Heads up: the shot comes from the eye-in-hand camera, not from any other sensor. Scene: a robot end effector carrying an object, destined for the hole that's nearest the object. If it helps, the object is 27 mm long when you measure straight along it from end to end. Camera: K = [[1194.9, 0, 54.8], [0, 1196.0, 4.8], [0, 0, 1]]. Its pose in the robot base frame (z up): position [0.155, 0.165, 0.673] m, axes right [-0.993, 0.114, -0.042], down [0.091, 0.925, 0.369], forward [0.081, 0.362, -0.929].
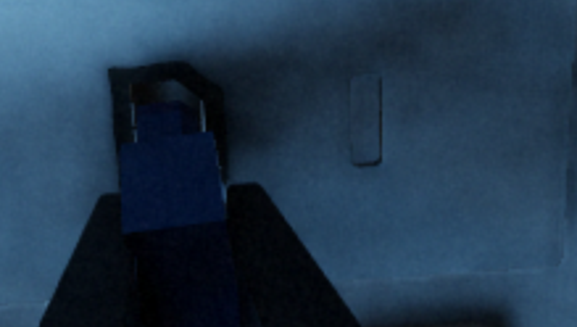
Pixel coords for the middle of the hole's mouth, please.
(170, 140)
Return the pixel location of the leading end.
(174, 150)
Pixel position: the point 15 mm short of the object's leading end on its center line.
(181, 225)
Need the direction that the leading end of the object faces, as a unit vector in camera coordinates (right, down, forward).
[0.03, -0.52, 0.85]
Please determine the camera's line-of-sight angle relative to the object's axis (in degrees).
38
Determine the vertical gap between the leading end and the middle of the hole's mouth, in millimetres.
4.7
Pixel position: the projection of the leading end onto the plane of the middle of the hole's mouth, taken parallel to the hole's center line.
(172, 134)
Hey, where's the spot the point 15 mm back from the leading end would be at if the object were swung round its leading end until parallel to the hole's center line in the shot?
(180, 209)
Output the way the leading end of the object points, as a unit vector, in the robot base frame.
[-0.01, -0.17, -0.99]
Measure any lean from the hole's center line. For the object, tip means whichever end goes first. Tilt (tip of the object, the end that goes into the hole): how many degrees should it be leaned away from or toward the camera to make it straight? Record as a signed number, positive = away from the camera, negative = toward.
10°
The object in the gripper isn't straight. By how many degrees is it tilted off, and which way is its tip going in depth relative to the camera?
10°, tip toward the camera
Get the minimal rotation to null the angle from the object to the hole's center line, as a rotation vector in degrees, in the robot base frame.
[10, 0, 0]
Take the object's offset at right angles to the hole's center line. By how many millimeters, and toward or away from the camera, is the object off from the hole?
1.0 mm toward the camera.
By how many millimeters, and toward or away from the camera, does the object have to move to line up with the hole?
1.0 mm away from the camera.
